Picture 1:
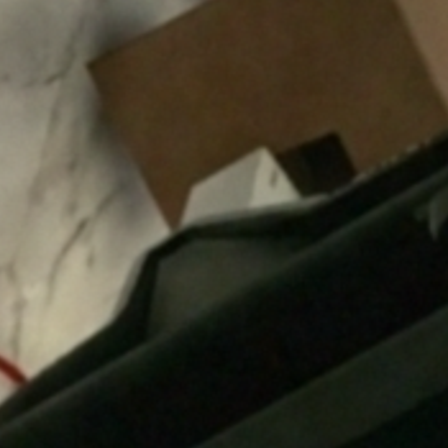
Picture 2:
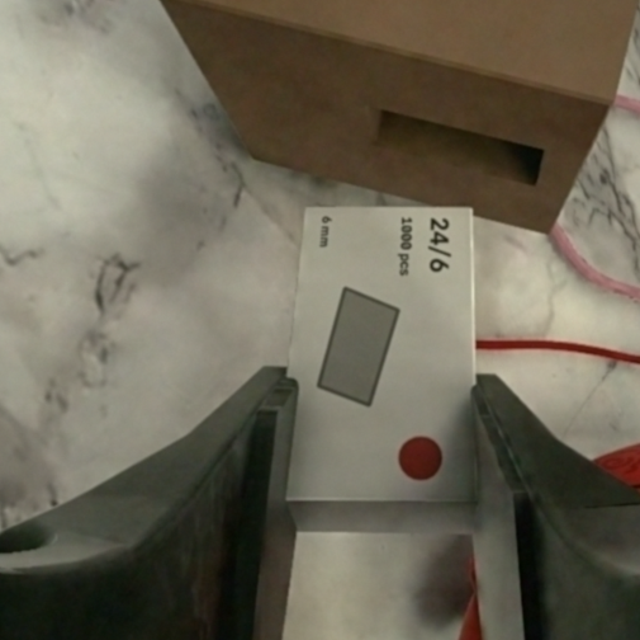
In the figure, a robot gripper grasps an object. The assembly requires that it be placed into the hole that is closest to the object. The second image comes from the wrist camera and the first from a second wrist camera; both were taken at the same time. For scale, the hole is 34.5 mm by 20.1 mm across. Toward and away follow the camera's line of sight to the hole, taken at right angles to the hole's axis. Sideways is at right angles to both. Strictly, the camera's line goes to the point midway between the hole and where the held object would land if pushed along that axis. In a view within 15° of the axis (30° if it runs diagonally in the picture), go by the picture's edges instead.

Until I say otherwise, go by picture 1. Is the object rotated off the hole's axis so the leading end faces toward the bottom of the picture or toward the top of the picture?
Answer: up
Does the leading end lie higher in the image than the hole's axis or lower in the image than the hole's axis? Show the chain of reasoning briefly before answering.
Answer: Leading end at [274, 229], hole at [335, 224]
Gap along the axis ≈ 19.9 mm
Pushed straight in, it lands at [326, 188]
Its miss has a component of 33.3 px toward the top of the picture
Scale that way ≈ 5.12 px/mm
Offset = 33.3 / 5.12 = 6.5 mm
=> higher
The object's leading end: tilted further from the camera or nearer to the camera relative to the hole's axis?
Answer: further
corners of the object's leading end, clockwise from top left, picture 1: [192, 186], [264, 145], [355, 272], [284, 309]
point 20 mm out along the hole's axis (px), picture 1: [284, 267]
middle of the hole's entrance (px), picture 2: [454, 147]
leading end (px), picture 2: [390, 231]
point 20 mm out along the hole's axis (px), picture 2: [427, 244]
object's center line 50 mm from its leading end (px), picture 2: [379, 489]
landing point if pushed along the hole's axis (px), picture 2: [417, 135]
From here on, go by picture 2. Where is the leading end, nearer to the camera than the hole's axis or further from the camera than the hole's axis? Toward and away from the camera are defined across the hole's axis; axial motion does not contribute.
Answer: nearer
